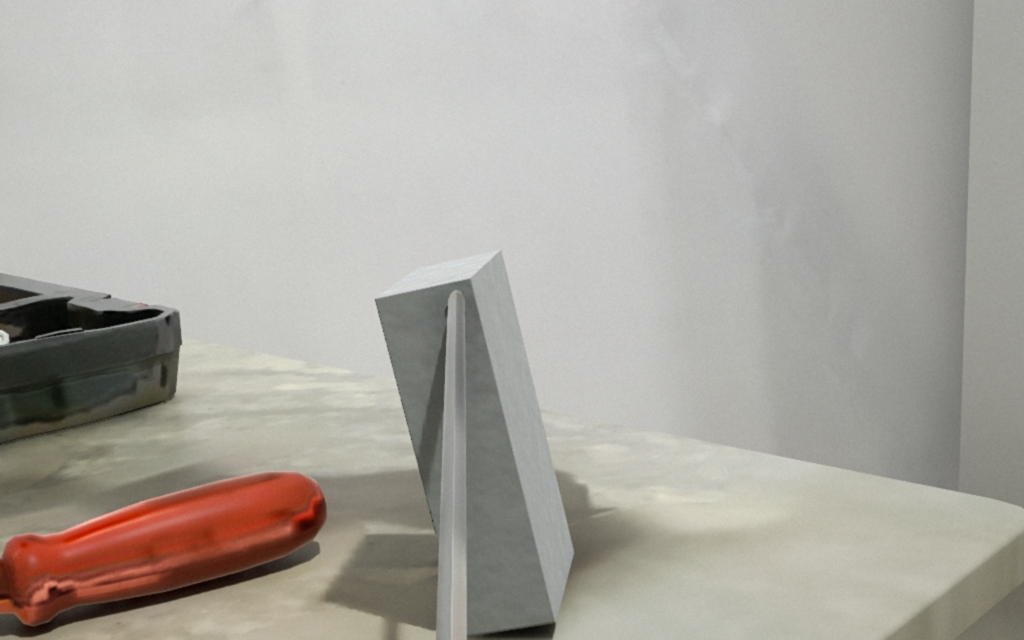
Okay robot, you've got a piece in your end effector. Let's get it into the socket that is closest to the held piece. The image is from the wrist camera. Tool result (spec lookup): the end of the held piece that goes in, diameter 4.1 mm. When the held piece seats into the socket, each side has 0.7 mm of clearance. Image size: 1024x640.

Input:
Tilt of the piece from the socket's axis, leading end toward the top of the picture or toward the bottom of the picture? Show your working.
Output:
Leading end at (456,292)
50 mm back along its center line: (455,368)
If it were straight, that would be at (409,336)
The difference has a component of 32.4 px toward the bottom of the picture
At about 4.74 px/mm, that's 32.4 / 4.74 = 6.8 mm
Its tail end leans asin(6.8 / 50) = 8° that way, so its leading end points toward the top of the picture
=> Up

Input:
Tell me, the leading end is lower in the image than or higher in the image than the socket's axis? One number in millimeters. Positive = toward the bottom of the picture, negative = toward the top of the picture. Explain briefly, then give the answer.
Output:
Leading end at (456,292), socket at (455,313)
Gap along the axis ≈ 0.3 mm
Pushed straight in, it lands at (456,292)
Its miss has a component of 21.4 px toward the top of the picture
Scale that way ≈ 4.01 px/mm
Offset = 21.4 / 4.01 = 5.3 mm
=> -5.3

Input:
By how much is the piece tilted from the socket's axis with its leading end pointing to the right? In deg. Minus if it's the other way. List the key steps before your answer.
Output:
Leading end at (456,292)
50 mm back along its center line: (455,368)
If it were straight, that would be at (409,336)
The difference has a component of 43.6 px to the right
At about 4.77 px/mm, that's 43.6 / 4.77 = 9.1 mm
Its tail end leans asin(9.1 / 50) = 10° that way, so its leading end points to the left
=> -10
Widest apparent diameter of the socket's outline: 22 px
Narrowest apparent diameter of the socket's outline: 21 px
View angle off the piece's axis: 18°
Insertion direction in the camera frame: [0.15, -0.20, 0.97]
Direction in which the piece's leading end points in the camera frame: [-0.04, -0.33, 0.94]
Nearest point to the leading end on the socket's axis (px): (454,314)
